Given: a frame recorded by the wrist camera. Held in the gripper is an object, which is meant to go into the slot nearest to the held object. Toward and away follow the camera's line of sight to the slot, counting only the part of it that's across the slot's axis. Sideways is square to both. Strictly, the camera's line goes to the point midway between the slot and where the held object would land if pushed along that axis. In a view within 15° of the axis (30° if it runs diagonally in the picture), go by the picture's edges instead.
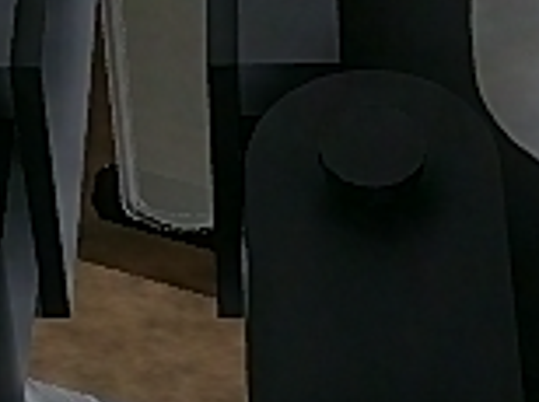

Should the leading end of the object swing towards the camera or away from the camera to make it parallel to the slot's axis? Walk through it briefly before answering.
Leading end at (188, 227)
30 mm back along its center line: (175, 48)
If it were straight, that would be at (306, 23)
The difference has a component of 69.7 px towards the camera
At about 9.92 px/mm, that's 69.7 / 9.92 = 7.0 mm
Its tail end leans asin(7.0 / 30) = 13° that way, so its leading end points away from the camera
Answer: towards
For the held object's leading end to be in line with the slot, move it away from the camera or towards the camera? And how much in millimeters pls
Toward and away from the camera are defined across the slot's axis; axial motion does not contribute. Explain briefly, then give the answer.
Leading end at (188, 227), slot at (176, 209)
Gap along the axis ≈ 2.7 mm
Pushed straight in, it lands at (178, 243)
Its miss has a component of 28.2 px towards the camera
Scale that way ≈ 9.19 px/mm
Offset = 28.2 / 9.19 = 3.1 mm
Answer: 3.1 mm away
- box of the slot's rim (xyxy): [88, 157, 263, 263]
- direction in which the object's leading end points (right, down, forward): [0.11, 0.50, 0.86]
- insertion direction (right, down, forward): [-0.23, 0.56, 0.80]
